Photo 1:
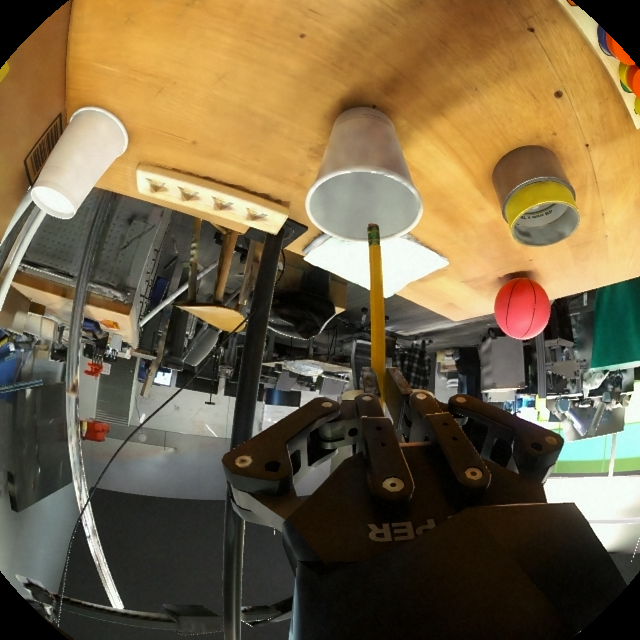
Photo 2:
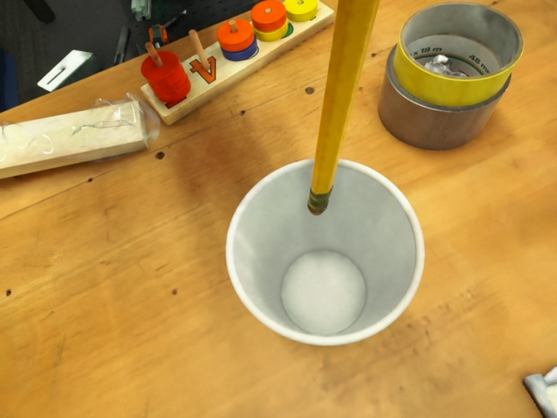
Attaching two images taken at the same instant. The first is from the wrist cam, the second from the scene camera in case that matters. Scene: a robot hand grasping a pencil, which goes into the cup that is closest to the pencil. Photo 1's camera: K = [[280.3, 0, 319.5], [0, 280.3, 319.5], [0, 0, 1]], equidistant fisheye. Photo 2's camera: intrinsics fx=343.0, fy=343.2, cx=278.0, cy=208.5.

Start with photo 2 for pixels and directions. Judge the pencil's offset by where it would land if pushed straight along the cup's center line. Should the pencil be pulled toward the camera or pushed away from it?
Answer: pulled
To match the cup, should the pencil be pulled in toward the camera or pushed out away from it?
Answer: Pulled in
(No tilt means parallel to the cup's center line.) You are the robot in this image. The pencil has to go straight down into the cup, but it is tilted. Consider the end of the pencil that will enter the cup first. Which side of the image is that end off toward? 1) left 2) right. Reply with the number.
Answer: 1
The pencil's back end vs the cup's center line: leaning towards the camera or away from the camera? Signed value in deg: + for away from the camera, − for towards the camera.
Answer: 1
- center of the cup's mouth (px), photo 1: (363, 211)
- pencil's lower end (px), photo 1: (373, 223)
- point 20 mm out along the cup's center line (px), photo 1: (363, 233)
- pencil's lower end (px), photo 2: (317, 209)
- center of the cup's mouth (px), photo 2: (321, 239)
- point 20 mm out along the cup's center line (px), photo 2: (320, 221)
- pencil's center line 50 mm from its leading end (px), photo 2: (333, 130)
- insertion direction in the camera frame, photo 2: [0.12, 0.44, 0.89]
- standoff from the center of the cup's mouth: 14.4 mm
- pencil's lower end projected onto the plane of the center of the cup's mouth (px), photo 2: (318, 222)
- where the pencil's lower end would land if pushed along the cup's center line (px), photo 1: (373, 208)
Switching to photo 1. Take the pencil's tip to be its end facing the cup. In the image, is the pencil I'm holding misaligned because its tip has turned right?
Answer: No
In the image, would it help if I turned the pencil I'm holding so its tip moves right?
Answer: Yes
